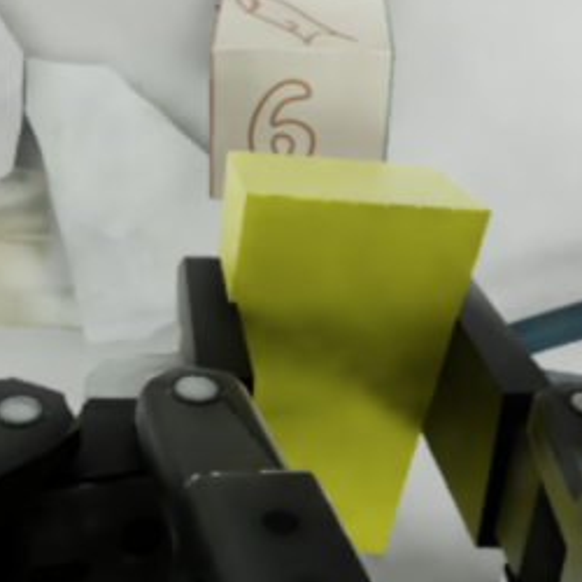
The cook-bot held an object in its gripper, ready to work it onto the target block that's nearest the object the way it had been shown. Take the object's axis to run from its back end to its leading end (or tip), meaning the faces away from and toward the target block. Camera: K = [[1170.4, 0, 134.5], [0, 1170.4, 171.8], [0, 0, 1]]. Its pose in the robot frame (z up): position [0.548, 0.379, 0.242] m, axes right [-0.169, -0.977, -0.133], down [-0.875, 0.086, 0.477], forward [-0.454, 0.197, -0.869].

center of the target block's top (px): (298, 130)
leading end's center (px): (308, 359)
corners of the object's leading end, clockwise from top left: (227, 149), (436, 165), (383, 553), (189, 539)
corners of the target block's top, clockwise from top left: (207, 46), (396, 51), (383, 209), (207, 201)
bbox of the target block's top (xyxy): [207, 46, 396, 209]
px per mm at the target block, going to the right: 5.9
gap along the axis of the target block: 41 mm
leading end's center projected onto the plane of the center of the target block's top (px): (309, 216)
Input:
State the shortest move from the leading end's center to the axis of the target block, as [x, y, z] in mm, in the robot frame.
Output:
[17.3, 0.2, 0.0]
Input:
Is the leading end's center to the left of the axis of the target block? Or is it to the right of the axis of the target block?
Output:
right
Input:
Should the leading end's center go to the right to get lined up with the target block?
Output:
no
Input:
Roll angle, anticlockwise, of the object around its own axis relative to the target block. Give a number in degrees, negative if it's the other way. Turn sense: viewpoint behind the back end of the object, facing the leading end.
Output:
-5
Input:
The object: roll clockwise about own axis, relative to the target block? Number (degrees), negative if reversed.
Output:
+5
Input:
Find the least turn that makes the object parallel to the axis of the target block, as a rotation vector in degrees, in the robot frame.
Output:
[-10, -15, 0]
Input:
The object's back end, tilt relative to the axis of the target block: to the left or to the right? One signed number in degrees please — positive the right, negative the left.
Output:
+8
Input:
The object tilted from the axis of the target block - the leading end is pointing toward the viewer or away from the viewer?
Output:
away
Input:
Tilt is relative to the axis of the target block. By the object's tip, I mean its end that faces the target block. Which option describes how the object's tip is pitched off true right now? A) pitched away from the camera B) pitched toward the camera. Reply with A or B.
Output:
A
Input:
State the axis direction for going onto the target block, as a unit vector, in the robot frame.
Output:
[0.00, 0.00, -1.00]
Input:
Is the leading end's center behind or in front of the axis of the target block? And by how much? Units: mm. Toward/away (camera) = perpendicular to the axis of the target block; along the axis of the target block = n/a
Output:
17 mm behind
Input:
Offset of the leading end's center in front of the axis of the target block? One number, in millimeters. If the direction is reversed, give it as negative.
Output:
-17
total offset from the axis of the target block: 17 mm
